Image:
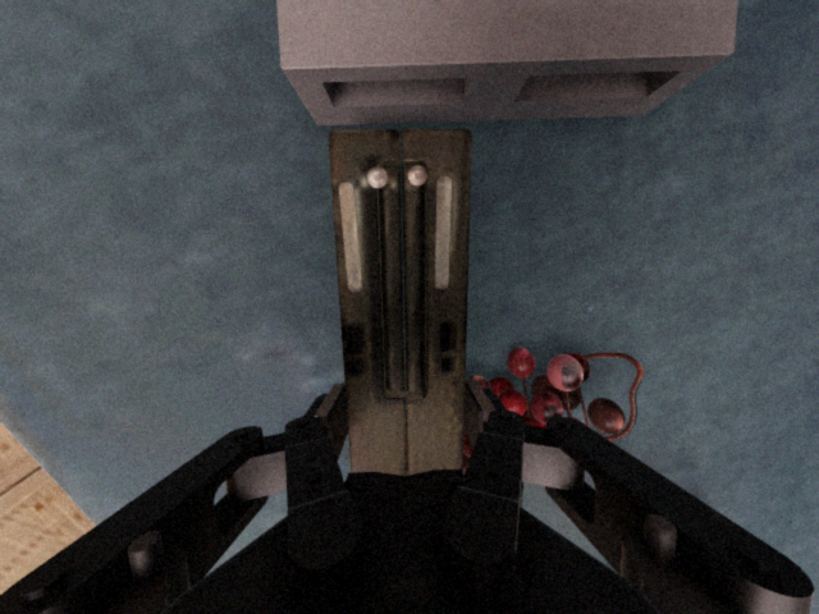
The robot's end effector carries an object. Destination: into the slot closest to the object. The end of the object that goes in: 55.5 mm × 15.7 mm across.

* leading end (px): (400, 135)
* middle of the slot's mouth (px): (398, 93)
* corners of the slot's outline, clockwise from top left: (322, 82), (472, 77), (464, 103), (333, 107)
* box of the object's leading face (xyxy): [327, 127, 472, 142]
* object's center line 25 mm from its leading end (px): (401, 200)
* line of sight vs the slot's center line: 60°
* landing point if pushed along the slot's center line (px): (399, 92)
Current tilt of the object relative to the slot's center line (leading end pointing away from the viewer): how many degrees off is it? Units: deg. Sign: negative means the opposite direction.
-6
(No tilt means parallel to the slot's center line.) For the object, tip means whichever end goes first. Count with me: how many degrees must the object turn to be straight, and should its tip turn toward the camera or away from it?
6 degrees, away from the camera.
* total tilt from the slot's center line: 6°
